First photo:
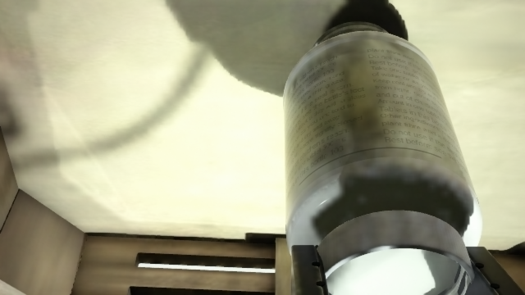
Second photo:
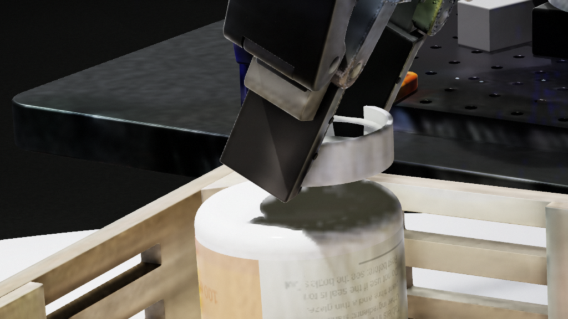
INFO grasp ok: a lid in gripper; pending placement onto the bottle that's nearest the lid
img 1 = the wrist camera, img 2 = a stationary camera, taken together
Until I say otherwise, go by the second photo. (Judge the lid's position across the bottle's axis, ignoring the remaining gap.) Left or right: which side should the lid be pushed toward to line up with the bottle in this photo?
left

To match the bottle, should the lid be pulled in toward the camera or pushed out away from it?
Pushed out

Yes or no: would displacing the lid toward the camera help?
No
